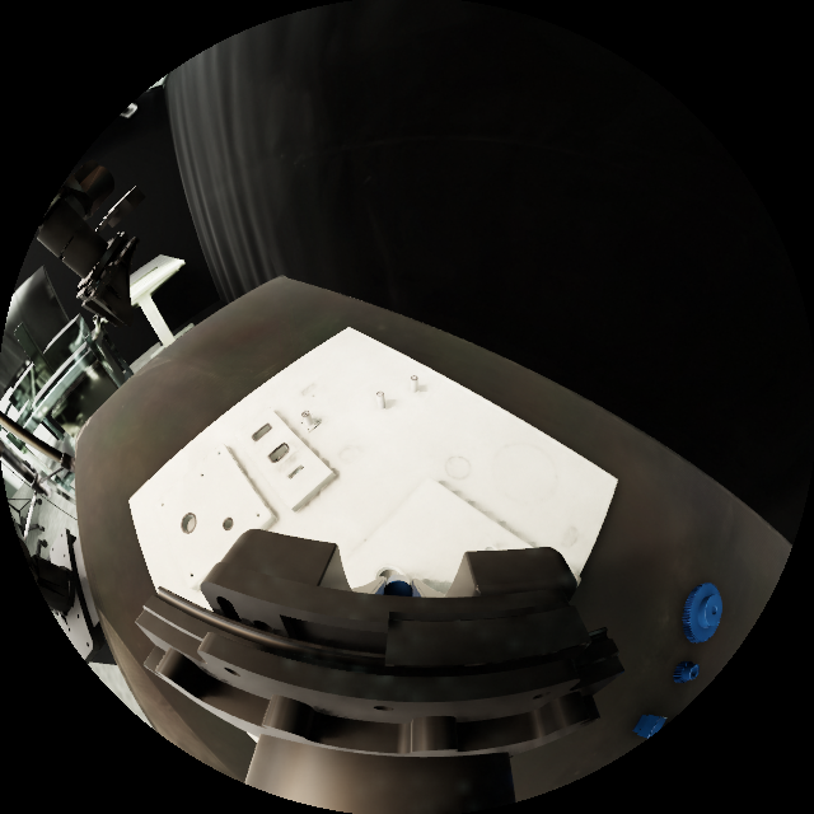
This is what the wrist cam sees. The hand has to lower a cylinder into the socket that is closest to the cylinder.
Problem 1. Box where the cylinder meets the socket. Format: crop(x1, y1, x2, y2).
crop(320, 510, 450, 640)
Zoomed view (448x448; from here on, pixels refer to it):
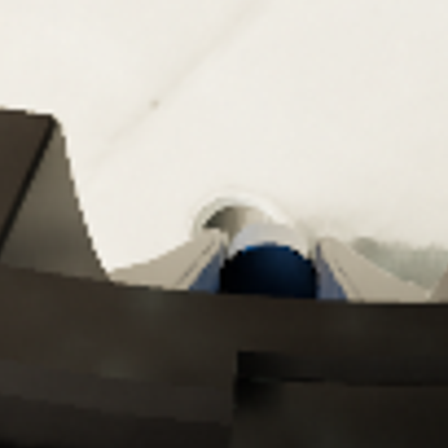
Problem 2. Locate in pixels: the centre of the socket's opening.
(234, 235)
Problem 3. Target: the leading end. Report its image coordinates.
(268, 259)
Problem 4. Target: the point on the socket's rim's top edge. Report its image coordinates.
(234, 195)
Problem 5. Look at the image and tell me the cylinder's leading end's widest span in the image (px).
82
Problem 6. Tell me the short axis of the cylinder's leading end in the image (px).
75
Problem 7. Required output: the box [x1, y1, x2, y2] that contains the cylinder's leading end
[227, 221, 308, 297]
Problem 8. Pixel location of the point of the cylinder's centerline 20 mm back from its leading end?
(268, 271)
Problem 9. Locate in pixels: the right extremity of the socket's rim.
(277, 236)
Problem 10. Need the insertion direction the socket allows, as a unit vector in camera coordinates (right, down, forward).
[0.04, 0.65, 0.76]
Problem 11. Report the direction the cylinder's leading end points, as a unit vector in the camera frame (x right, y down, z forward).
[-0.03, 0.50, 0.87]
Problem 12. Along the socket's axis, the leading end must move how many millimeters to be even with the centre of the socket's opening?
Unclear from nearly end-on: roughly 0 to 17 mm. A look from the side would settle it.
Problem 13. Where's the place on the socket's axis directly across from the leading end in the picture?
(230, 232)
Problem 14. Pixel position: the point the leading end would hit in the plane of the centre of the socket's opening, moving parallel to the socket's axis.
(270, 261)
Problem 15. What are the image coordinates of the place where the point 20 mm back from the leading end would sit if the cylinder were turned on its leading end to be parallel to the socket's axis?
(260, 251)
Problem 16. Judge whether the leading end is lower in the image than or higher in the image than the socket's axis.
Lower
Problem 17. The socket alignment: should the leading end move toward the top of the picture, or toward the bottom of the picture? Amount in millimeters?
5.4 mm up
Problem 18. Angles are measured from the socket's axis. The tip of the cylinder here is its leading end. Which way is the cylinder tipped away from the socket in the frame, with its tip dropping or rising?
rising
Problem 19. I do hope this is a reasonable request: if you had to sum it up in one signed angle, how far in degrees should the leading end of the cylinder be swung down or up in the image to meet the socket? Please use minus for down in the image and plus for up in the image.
-10°
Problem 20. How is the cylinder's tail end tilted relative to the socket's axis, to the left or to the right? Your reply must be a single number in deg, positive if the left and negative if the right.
-4
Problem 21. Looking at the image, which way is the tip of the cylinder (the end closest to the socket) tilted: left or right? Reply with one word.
left
